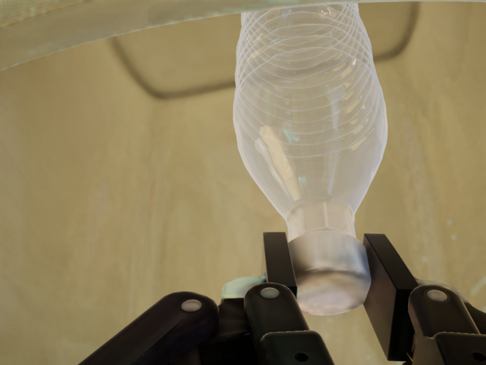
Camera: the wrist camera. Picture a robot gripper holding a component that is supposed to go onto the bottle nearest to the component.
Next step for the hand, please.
Shift the component 4.4 mm further from the camera. Then guide it straight on.
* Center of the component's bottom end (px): (322, 255)
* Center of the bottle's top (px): (323, 246)
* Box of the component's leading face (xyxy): [278, 228, 366, 279]
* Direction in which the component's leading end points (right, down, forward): [0.01, -0.73, 0.69]
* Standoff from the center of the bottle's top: 6.7 mm
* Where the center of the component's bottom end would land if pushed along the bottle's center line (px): (320, 239)
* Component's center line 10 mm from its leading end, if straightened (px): (325, 282)
